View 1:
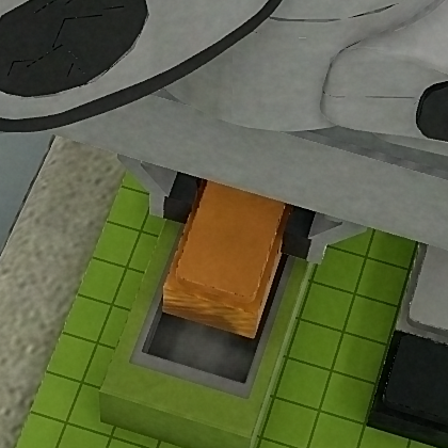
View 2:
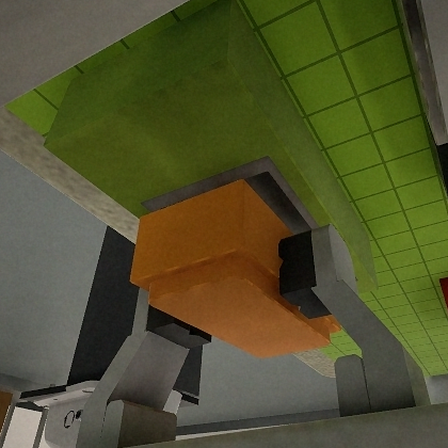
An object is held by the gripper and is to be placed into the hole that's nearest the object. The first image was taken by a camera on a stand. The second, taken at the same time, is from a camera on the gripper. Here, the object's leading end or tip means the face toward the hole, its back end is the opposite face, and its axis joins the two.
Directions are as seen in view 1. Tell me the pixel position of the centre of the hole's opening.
(223,281)
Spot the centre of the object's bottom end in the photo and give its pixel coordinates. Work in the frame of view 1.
(235,244)
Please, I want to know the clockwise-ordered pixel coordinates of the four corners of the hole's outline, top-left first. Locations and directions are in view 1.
(203,186), (302,215), (244,384), (141,351)
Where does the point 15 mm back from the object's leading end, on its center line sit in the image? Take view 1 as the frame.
(238,223)
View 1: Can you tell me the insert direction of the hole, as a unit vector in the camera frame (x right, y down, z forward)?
[-0.03, 0.46, 0.89]
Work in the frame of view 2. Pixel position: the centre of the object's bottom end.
(250,251)
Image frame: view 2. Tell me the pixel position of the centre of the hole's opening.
(265,247)
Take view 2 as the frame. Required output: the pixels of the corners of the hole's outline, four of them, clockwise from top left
(158,209), (267,170), (347,277), (264,296)
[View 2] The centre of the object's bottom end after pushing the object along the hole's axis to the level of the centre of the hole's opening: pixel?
(251,231)
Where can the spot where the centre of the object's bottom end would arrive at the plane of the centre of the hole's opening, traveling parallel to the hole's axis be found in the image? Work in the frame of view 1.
(234,255)
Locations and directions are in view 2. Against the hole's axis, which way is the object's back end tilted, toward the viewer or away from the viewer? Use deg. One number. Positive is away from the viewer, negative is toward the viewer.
+1
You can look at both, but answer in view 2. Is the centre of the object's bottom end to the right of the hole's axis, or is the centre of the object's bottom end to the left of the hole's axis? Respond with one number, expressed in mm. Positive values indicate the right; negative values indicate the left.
-4.8
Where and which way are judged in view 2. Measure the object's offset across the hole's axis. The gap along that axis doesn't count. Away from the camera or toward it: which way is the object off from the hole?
toward
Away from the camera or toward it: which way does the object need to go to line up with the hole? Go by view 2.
away
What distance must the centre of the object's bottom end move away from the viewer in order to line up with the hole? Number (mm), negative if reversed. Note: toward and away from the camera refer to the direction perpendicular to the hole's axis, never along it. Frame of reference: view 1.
-10.7
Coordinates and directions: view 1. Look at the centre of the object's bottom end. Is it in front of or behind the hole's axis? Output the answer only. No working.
Behind
